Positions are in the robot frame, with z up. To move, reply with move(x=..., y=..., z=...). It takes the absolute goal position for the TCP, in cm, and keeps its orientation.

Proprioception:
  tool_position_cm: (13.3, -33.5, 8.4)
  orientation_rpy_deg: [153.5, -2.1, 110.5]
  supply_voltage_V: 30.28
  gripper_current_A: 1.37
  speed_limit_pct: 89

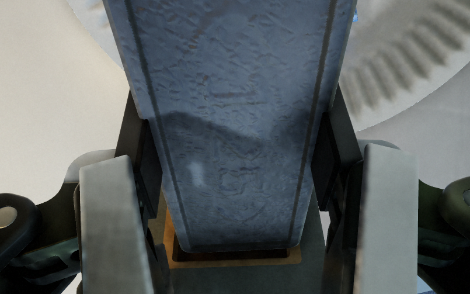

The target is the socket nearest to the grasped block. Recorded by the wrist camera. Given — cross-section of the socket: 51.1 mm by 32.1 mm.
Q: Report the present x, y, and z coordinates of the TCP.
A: (13.3, -33.5, 8.4)
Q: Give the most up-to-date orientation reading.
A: [153.5, -2.1, 110.5]
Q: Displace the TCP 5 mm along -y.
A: move(x=13.3, y=-34.0, z=8.4)
